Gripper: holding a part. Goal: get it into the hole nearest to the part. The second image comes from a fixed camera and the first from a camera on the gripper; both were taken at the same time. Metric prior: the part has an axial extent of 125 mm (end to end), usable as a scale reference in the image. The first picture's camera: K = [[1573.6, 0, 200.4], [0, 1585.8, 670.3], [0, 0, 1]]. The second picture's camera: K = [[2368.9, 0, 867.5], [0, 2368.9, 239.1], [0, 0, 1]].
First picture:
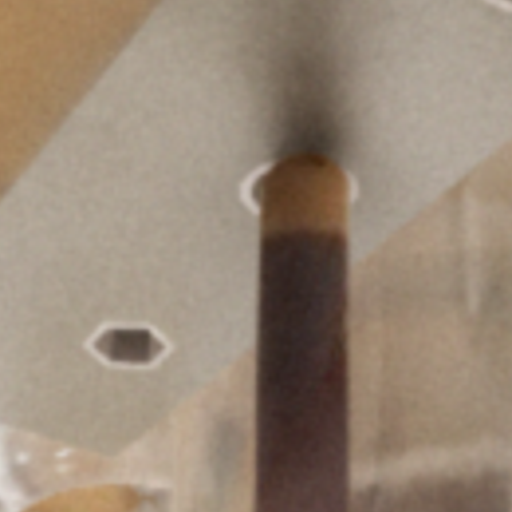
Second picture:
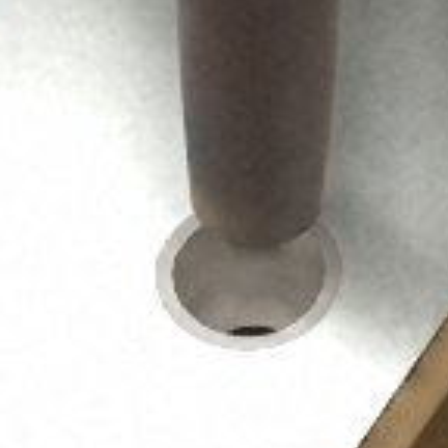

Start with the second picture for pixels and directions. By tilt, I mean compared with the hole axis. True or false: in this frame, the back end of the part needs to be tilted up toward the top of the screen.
False
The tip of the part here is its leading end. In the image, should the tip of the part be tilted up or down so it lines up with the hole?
up
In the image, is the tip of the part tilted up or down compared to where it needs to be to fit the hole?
down
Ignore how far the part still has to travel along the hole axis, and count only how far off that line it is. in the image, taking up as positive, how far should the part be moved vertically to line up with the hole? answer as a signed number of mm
-4.3 mm
